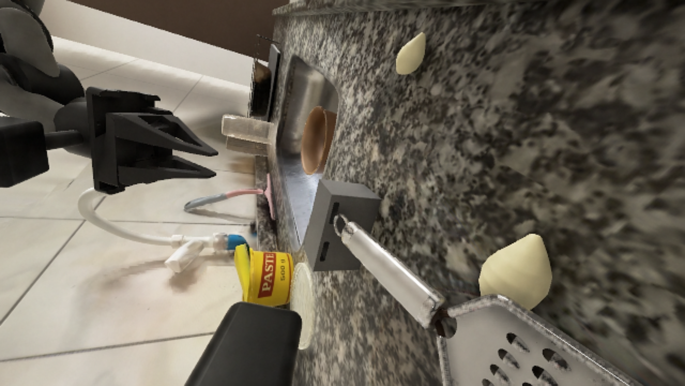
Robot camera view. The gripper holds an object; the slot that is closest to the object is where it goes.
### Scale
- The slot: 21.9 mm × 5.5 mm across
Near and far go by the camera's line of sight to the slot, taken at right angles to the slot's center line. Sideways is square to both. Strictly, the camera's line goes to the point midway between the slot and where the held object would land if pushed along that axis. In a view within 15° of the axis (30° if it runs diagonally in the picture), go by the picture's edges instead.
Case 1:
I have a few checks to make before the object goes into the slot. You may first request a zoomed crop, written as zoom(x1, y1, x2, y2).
zoom(290, 160, 400, 270)
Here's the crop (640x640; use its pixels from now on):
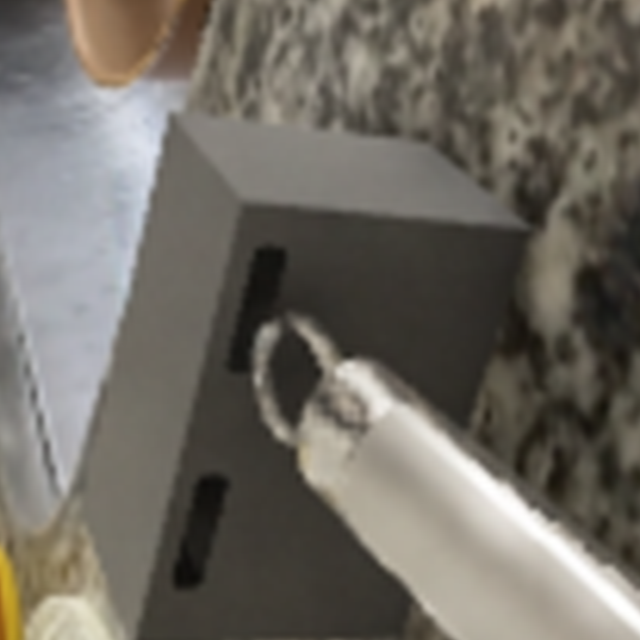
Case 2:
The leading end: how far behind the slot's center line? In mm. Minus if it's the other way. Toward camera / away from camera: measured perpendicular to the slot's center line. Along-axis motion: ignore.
5.1
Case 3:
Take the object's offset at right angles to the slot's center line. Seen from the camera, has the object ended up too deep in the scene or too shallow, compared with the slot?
Too deep
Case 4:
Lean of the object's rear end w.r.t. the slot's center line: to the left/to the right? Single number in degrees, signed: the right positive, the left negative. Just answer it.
8
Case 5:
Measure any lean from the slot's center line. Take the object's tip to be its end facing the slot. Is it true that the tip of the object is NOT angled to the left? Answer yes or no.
no
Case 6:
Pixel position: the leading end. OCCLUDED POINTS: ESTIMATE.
(258, 343)
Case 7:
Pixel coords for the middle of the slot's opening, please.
(256, 310)
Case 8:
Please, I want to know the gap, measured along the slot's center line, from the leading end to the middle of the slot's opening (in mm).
0.2
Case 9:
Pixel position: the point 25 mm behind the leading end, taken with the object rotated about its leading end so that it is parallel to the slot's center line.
(318, 429)
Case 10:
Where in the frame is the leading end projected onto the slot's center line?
(256, 311)
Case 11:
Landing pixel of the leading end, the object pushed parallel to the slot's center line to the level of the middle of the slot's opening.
(258, 343)
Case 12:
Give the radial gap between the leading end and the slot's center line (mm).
5.7
